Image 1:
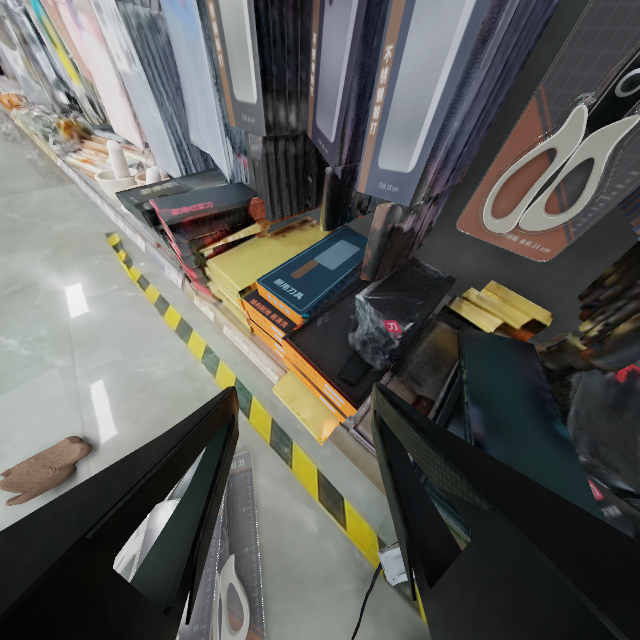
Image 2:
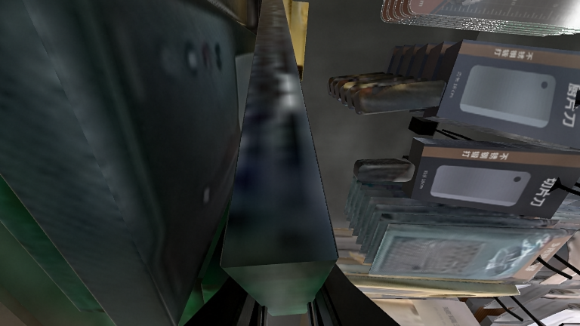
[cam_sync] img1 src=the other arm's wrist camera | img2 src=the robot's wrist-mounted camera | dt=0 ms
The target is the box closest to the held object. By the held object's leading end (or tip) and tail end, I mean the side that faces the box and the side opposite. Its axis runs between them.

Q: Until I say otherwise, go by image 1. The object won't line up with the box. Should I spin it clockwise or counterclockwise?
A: Spin it 19° clockwise.

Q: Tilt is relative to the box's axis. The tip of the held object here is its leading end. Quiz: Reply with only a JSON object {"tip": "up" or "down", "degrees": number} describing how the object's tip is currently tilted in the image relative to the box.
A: {"tip": "down", "degrees": 7}

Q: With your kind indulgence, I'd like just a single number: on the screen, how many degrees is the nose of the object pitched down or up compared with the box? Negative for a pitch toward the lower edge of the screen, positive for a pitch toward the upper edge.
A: -7°

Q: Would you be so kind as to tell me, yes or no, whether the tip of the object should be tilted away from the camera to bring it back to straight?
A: No
